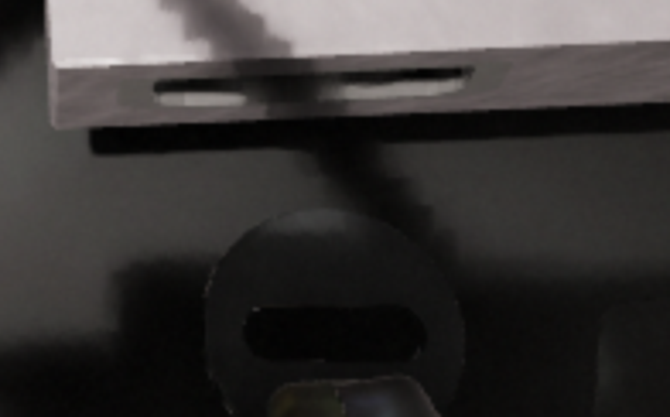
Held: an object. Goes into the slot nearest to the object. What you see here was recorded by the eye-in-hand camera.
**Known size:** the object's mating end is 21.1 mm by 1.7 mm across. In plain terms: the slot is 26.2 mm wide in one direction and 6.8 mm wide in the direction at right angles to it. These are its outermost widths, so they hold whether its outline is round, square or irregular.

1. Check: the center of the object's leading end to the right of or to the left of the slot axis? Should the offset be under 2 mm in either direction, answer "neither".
neither
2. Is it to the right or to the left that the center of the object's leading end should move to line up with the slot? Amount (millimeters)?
Left, 0.1 mm
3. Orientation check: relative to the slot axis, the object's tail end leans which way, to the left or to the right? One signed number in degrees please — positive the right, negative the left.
0
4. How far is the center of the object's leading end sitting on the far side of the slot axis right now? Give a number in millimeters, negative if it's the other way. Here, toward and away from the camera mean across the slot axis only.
-2.4
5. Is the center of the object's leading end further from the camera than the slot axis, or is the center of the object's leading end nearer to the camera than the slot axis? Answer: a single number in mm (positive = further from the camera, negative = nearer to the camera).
-2.4
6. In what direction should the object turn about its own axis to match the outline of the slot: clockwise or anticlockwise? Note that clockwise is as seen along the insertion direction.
Anticlockwise
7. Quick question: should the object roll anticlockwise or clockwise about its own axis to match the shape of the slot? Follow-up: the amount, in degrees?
Anticlockwise, 8°
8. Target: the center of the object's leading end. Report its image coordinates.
(321, 207)
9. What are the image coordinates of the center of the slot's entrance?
(310, 87)
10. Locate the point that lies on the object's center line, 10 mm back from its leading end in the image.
(330, 327)
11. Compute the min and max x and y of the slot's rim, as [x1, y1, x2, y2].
[152, 66, 472, 106]
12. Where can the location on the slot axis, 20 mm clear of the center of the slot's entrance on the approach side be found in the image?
(329, 320)
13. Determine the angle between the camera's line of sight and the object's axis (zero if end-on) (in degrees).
73°
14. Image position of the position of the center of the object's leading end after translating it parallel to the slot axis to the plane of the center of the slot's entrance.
(310, 77)
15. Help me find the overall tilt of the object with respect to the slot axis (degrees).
1°
